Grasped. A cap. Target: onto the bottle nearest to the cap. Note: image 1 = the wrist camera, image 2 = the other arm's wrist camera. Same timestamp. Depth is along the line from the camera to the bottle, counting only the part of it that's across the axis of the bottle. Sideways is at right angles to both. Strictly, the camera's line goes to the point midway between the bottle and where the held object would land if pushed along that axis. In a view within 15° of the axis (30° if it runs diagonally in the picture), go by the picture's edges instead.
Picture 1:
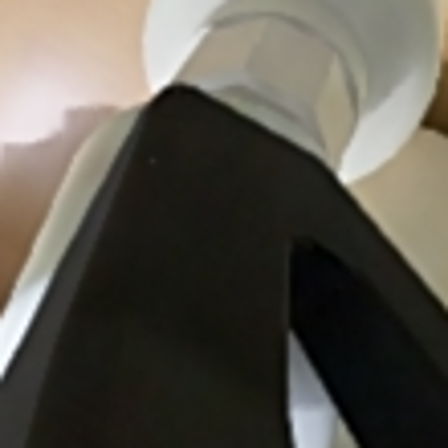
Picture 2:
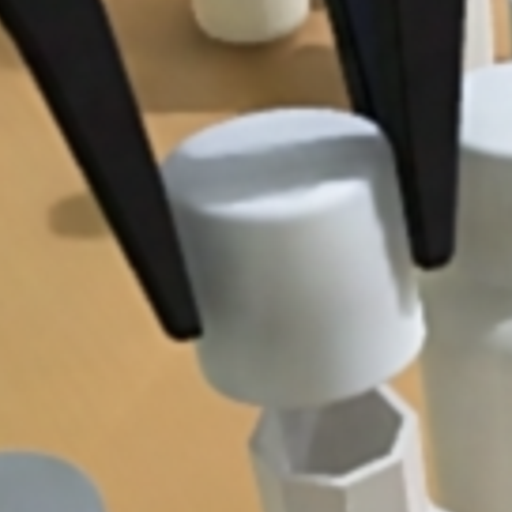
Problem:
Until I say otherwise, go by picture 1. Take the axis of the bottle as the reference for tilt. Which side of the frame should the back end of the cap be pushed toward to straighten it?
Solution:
Left
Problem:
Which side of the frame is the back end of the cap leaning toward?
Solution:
Right
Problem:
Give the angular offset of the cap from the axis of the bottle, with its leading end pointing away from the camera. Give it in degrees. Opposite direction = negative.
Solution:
-1
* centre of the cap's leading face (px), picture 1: (205, 222)
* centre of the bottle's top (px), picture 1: (233, 164)
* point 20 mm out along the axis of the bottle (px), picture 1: (179, 273)
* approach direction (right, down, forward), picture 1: [0.26, -0.52, 0.81]
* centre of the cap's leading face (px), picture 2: (312, 347)
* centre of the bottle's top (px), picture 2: (332, 429)
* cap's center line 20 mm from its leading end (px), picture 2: (276, 181)
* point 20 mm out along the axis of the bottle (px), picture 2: (308, 290)
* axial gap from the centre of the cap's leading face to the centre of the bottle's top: 12.5 mm
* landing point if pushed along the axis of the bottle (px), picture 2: (327, 431)
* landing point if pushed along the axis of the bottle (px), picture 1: (236, 159)
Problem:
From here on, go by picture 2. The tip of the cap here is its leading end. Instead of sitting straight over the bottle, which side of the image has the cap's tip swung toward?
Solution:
Right
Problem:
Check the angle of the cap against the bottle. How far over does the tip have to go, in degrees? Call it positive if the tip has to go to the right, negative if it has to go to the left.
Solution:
-2°
